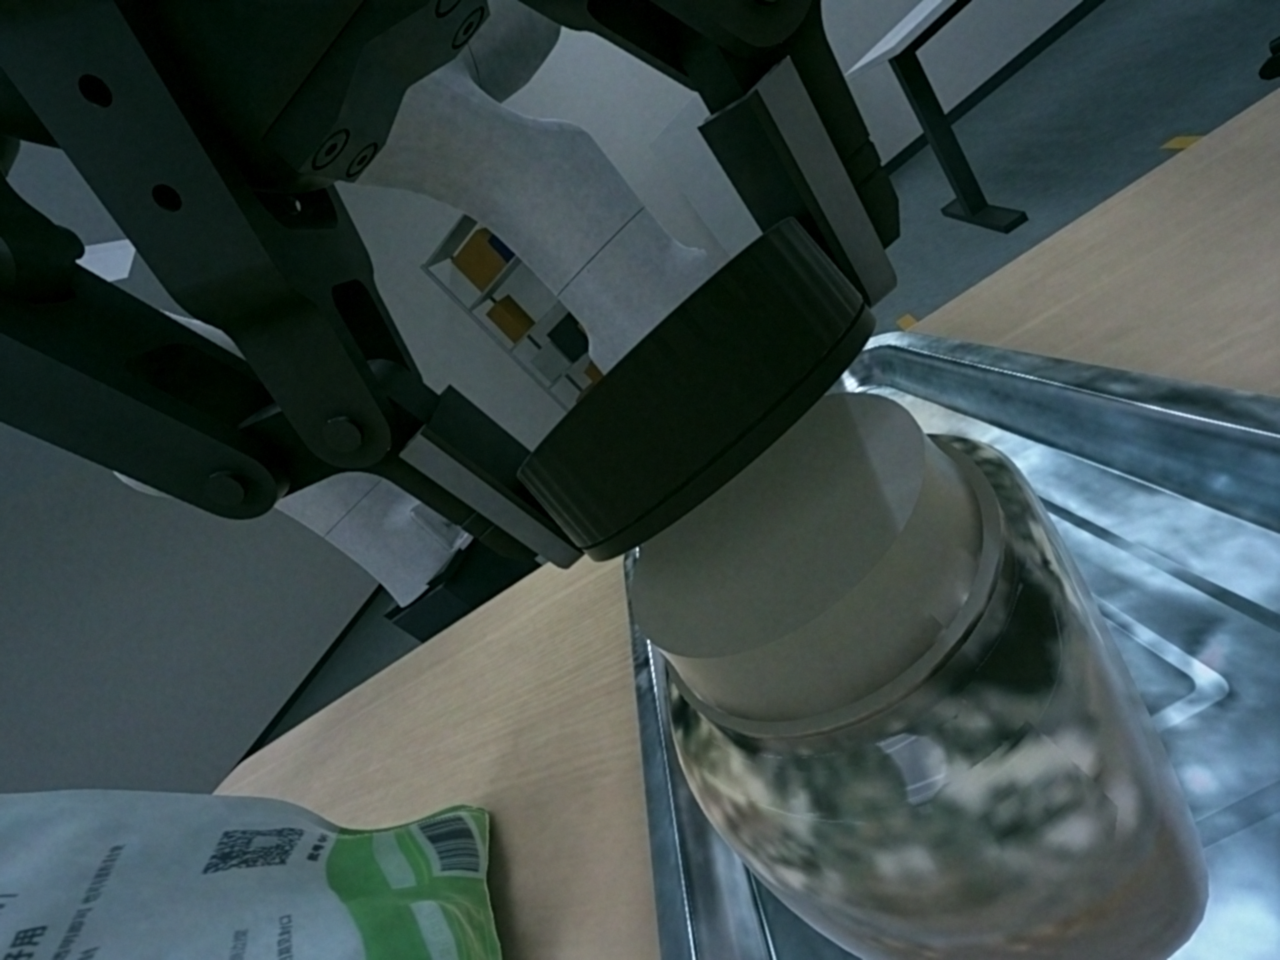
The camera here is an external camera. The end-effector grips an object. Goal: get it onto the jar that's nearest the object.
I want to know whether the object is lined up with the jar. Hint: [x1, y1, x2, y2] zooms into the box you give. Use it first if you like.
[470, 180, 1040, 750]
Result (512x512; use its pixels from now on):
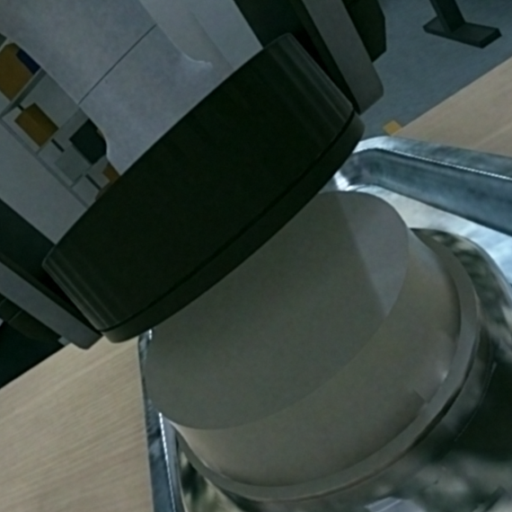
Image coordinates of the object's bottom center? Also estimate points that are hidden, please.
[223, 233]
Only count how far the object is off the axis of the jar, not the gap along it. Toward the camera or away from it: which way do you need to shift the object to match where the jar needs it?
Toward
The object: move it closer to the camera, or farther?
Closer
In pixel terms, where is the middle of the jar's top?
[252, 294]
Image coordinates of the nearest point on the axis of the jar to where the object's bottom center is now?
[226, 265]
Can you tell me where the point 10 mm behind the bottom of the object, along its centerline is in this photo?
[191, 197]
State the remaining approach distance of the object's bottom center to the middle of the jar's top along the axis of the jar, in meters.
0.008 m
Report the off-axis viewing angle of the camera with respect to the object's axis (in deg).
81°
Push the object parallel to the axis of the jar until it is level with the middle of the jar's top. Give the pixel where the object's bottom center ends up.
[246, 260]
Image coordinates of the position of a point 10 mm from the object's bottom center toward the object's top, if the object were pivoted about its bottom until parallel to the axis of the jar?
[192, 198]
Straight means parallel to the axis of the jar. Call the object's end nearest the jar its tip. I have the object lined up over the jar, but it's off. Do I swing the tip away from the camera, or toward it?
Away from the camera.
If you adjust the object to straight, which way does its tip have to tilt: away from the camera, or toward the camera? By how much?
Away from the camera, 14 degrees
